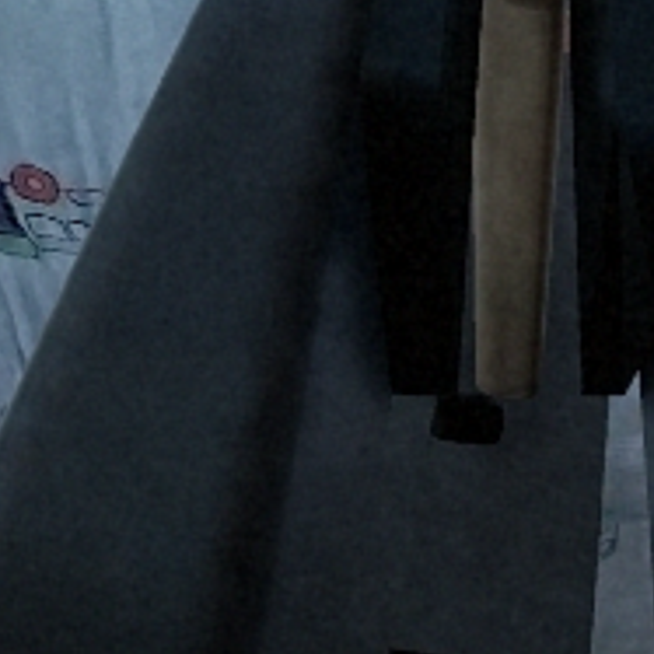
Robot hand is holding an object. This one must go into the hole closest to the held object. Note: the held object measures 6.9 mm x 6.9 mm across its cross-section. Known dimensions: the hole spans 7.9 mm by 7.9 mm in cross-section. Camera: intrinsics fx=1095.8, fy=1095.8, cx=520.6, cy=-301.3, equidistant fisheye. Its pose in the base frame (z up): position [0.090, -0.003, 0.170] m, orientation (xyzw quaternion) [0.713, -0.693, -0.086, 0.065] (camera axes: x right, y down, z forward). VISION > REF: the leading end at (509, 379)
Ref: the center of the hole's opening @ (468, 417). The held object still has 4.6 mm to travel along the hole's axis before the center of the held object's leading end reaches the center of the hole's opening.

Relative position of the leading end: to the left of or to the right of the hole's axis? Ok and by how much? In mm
right, 4.5 mm
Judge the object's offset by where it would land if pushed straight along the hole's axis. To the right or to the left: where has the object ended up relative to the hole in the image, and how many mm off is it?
To the right, 4.5 mm
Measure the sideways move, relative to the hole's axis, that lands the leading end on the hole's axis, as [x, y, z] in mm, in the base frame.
[0.0, 4.4, 2.4]
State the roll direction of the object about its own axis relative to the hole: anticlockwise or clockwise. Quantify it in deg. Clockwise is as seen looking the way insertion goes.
clockwise, 1.7°
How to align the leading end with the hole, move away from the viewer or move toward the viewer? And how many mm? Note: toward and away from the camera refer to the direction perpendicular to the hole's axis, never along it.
toward, 2.2 mm
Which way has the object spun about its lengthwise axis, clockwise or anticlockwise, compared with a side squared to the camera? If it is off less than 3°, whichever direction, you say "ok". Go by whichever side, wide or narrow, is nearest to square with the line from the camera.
clockwise
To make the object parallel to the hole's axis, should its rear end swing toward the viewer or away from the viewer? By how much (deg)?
away, 13.3°
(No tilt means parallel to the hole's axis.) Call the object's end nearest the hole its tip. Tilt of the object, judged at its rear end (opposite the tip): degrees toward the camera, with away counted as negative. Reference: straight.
13.3°
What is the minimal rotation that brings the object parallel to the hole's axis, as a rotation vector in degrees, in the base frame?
[0, 13, 0]
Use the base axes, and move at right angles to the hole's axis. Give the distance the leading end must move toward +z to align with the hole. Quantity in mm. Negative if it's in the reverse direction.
2.4
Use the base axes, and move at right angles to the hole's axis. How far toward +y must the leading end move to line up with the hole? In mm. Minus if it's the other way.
4.4
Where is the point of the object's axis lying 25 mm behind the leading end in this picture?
(513, 256)
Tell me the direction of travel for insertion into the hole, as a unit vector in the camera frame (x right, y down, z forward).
[-0.02, 0.98, 0.21]
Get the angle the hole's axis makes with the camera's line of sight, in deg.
40.1°
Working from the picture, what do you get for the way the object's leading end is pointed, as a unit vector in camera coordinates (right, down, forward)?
[-0.02, 0.90, 0.43]
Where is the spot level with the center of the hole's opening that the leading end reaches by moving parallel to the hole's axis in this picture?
(508, 404)
